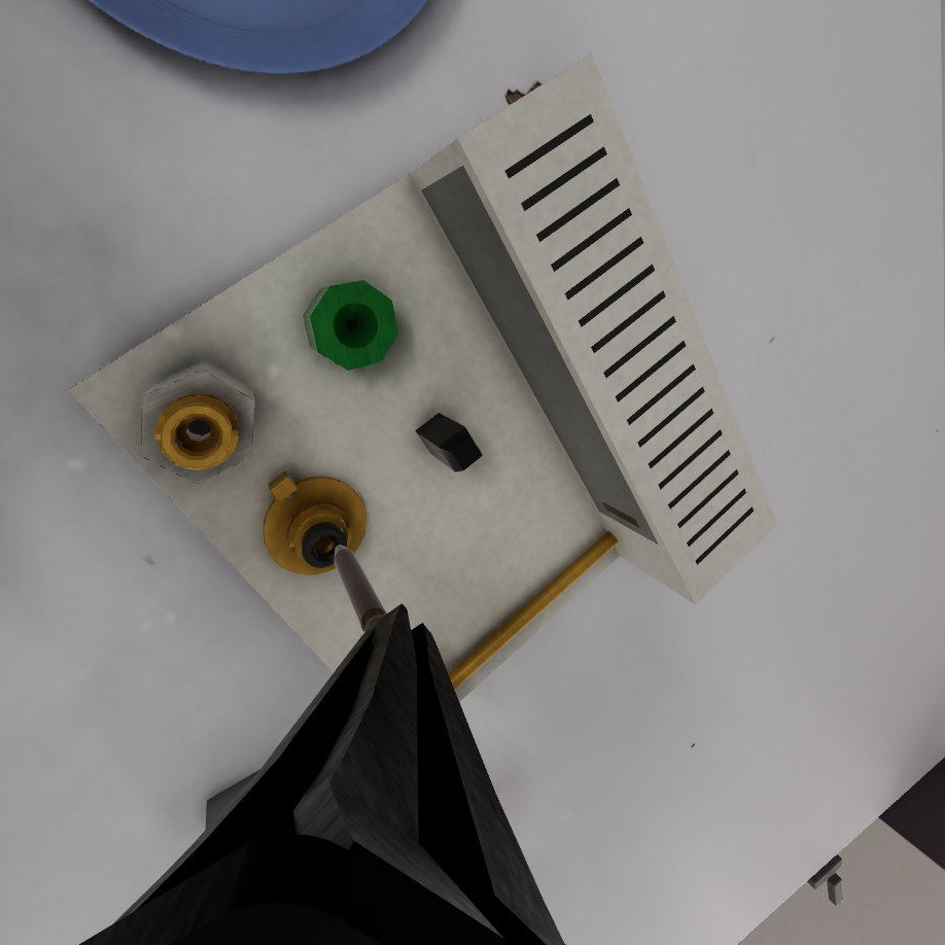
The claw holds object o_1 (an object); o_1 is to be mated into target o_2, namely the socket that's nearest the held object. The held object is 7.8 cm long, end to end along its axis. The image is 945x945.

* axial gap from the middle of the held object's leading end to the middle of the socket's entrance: 9.2 mm

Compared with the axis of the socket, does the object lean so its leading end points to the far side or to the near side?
far side

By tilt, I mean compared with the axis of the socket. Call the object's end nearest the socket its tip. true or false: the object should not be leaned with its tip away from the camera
true
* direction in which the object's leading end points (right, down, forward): [-0.34, -0.08, 0.94]
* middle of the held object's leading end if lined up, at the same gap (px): (329, 558)

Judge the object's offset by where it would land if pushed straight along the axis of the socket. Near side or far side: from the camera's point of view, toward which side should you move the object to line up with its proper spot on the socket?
Far side

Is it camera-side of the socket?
Yes.
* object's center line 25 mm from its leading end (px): (352, 574)
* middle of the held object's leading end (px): (339, 548)
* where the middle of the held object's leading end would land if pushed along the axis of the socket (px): (335, 538)
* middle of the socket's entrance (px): (325, 548)
